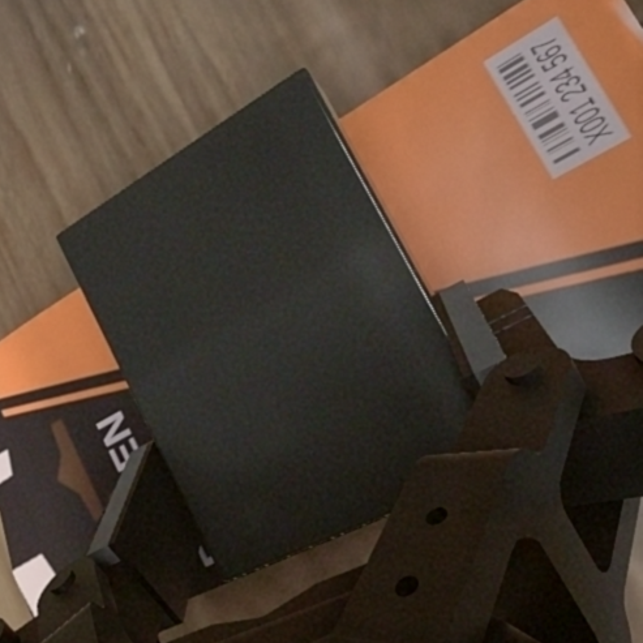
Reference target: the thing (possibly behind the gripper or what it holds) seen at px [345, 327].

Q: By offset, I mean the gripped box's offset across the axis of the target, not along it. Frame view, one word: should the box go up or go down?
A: up
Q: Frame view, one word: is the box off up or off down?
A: down
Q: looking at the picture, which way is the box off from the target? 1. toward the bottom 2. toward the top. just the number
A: 1
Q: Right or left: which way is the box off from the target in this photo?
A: It's off to the left.
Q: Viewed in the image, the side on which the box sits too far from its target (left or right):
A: Left
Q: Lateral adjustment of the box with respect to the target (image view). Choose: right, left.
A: Right
